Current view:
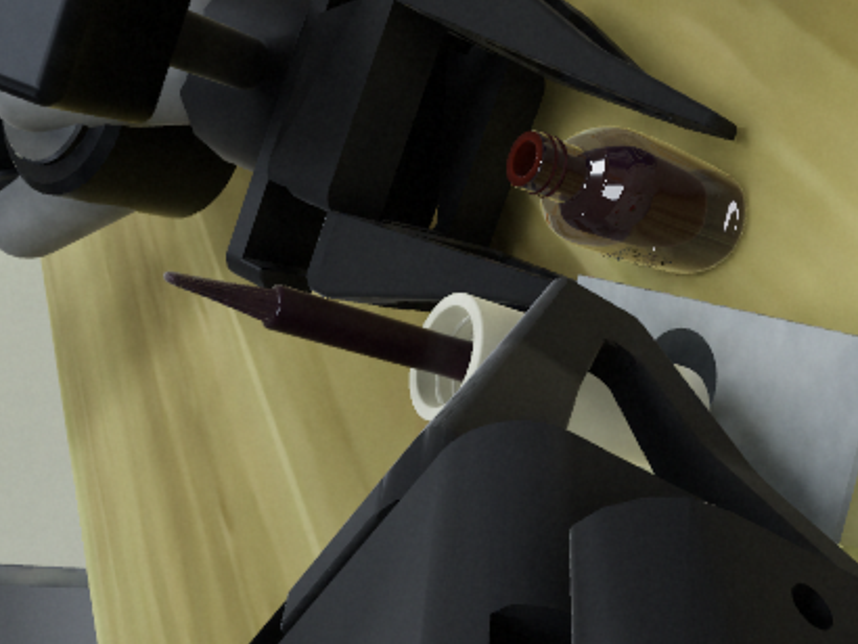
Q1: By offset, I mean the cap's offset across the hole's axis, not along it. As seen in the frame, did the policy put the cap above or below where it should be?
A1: Below

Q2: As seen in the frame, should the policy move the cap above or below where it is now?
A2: Above

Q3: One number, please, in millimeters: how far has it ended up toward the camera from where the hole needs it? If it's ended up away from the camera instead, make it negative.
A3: +3.0 mm

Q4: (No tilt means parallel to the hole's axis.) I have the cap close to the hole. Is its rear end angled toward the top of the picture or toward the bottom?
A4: Top

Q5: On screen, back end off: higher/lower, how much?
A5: Higher, 3°

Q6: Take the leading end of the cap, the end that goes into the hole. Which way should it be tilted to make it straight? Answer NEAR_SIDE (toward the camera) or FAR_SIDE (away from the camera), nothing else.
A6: FAR_SIDE
